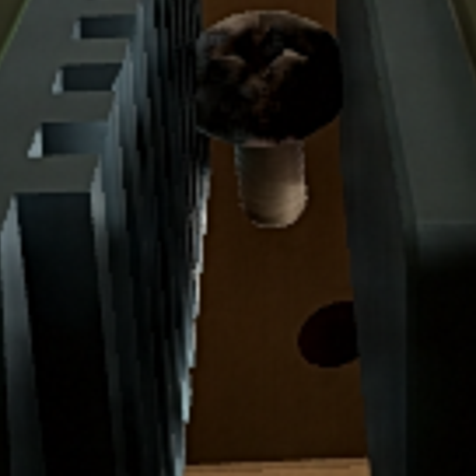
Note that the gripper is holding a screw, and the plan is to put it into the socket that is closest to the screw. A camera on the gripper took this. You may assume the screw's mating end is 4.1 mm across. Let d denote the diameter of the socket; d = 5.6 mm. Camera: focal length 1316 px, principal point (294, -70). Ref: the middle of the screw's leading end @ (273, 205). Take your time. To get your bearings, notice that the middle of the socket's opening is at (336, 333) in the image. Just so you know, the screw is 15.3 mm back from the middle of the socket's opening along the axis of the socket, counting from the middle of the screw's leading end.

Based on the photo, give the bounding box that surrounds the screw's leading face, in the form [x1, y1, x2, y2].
[240, 180, 306, 231]
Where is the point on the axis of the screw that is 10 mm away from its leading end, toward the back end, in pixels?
(263, 90)
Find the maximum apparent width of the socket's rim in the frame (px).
82
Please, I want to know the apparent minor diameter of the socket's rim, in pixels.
61
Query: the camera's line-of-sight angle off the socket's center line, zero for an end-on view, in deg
43
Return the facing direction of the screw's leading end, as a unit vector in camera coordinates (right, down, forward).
[0.05, 0.80, 0.60]
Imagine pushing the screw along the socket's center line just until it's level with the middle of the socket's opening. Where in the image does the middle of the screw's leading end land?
(341, 360)
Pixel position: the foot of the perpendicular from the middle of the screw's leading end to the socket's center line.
(269, 180)
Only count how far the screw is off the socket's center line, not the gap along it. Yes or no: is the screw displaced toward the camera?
Yes
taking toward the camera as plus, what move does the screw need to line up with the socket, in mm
-2.4 mm
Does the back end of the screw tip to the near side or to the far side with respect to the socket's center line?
near side
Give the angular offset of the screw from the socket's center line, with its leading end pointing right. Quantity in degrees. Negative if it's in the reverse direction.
-13
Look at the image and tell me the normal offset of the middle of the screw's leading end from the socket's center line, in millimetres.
2.4
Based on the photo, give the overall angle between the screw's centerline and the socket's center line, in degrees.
15
